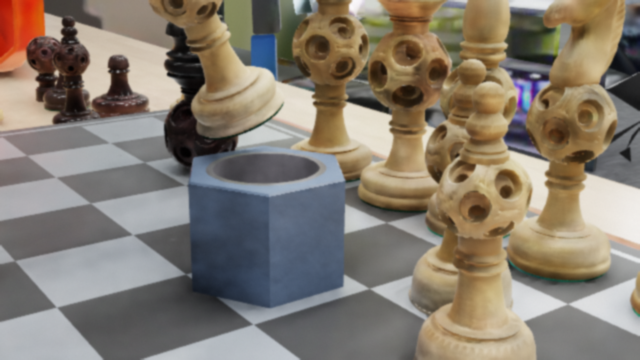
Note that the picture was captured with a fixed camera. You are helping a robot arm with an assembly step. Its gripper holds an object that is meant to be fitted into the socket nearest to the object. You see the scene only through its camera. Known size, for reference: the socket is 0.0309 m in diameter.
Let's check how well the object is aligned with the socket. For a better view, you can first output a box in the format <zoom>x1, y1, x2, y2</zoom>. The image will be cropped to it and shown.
<zoom>120, 0, 410, 290</zoom>
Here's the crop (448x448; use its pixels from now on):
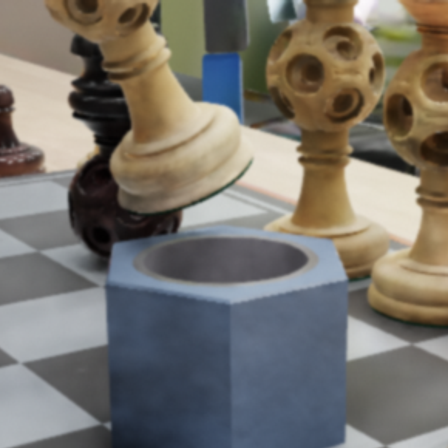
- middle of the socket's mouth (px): (225,258)
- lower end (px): (187,177)
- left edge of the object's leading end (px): (119,200)
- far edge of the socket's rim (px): (224,236)
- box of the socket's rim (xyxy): [143, 237, 308, 283]
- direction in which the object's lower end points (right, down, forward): [0.32, 0.81, 0.49]
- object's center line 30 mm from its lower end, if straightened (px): (184,23)
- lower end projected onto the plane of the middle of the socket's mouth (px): (188,236)
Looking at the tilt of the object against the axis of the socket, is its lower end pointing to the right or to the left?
right
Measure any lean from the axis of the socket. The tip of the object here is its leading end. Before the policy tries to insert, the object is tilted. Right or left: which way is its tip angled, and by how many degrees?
Right, 20 degrees
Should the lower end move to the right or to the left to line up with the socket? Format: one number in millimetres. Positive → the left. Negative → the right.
-7.1
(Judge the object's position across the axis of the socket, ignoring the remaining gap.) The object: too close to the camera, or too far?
Too far
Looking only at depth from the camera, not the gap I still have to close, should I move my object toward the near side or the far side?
Toward the near side.
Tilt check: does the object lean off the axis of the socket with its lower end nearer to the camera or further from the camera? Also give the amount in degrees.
further, 12 deg
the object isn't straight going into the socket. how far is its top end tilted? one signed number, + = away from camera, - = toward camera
-12°
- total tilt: 23 deg
